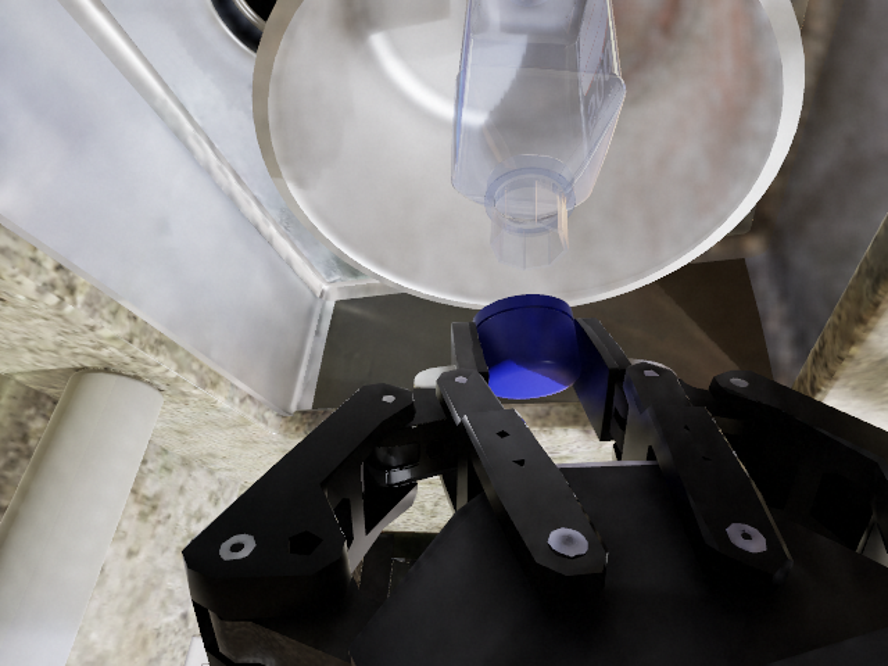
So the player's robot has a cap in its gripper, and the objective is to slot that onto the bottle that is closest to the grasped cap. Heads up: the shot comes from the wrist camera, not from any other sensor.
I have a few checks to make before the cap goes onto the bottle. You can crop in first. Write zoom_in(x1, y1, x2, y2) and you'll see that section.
zoom_in(400, 180, 640, 420)
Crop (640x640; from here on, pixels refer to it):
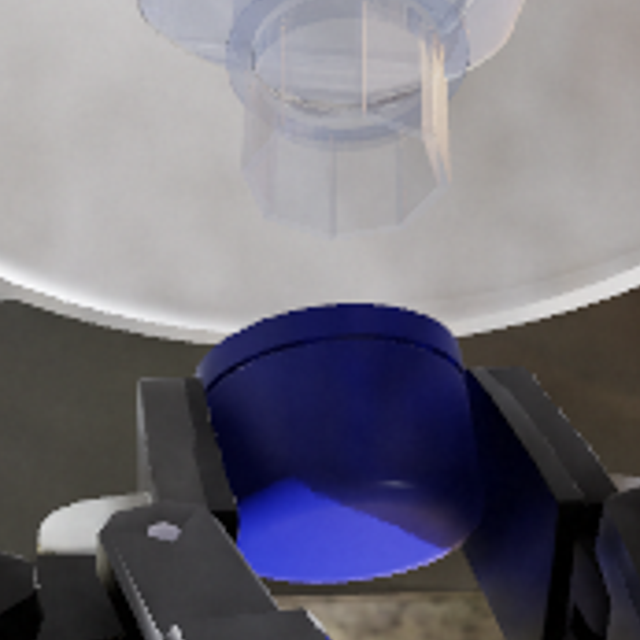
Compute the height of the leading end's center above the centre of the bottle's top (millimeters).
26.0
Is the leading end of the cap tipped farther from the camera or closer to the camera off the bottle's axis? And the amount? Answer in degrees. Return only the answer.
4° closer
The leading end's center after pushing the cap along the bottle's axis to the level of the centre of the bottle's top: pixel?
(328, 200)
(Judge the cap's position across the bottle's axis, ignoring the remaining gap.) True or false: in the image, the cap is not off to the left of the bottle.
False
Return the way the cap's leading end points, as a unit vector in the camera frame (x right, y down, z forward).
[-0.05, -0.89, 0.46]
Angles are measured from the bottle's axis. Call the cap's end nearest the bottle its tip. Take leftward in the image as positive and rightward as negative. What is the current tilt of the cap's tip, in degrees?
7°
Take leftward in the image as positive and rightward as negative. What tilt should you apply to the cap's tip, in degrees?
-7°
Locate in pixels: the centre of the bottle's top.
(345, 180)
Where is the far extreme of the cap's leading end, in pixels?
(325, 430)
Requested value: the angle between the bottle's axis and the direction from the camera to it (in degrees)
51
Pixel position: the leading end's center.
(326, 372)
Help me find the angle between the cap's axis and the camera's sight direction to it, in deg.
62
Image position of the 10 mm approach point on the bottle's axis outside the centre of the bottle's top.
(345, 244)
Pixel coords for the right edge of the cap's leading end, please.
(460, 358)
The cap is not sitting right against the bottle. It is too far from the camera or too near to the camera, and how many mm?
Too far from the camera, by 4.1 mm.
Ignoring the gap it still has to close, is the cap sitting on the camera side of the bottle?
No
